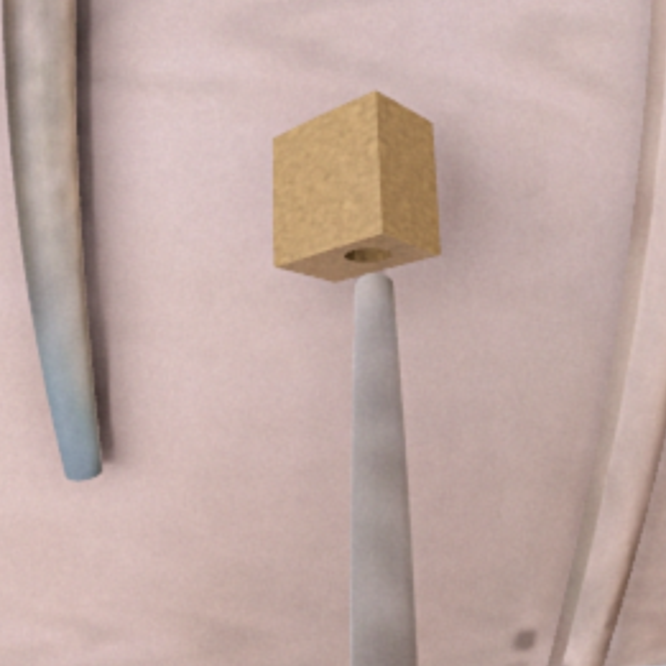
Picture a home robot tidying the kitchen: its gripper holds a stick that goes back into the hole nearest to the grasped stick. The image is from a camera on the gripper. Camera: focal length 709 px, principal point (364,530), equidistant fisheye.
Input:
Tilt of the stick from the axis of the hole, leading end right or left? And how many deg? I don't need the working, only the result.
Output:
Right, 0.3°
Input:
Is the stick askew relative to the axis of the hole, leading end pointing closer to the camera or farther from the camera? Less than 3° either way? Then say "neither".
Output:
Farther
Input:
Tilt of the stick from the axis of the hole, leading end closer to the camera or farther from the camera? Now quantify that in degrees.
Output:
Farther, 25.5°
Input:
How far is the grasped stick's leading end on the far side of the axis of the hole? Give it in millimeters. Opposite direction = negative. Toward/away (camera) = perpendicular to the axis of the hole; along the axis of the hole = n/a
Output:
0.0
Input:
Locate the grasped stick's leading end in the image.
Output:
(374,285)
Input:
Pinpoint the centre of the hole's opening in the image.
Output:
(368,255)
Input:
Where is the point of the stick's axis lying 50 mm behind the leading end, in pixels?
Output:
(380,512)
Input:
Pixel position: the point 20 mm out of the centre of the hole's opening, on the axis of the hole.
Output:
(371,349)
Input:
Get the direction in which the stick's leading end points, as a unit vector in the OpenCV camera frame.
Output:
[-0.02, -0.93, 0.36]
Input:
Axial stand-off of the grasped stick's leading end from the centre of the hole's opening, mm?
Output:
6.7 mm
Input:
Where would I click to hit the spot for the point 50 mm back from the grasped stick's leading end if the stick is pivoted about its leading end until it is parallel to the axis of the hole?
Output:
(382,531)
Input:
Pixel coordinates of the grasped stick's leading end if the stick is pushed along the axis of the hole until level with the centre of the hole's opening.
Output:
(373,255)
